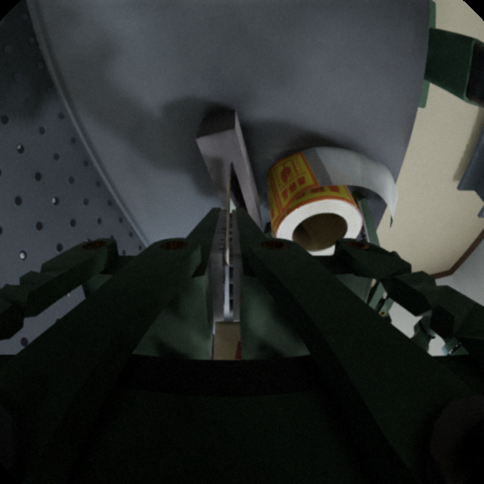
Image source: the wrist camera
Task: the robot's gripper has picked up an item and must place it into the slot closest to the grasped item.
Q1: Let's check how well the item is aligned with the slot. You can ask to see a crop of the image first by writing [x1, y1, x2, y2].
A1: [180, 110, 310, 240]
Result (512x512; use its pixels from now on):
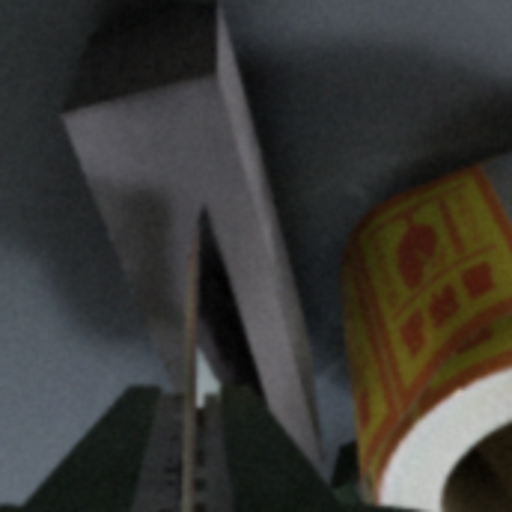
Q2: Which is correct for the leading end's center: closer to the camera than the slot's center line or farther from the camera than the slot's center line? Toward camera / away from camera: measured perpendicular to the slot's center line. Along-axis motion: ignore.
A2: Closer
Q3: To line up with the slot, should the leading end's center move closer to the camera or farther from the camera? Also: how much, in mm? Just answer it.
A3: 1.6 mm farther
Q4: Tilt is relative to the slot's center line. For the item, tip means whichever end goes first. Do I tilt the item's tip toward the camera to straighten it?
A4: No.
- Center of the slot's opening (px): [220, 339]
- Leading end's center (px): [218, 342]
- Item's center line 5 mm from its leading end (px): [218, 364]
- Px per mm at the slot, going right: 5.8
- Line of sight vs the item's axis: 46°
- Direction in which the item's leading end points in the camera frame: [-0.03, -0.84, 0.54]
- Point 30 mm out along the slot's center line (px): [221, 468]
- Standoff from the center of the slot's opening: 2.9 mm
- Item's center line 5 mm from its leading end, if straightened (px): [218, 361]
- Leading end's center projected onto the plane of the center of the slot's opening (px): [218, 331]
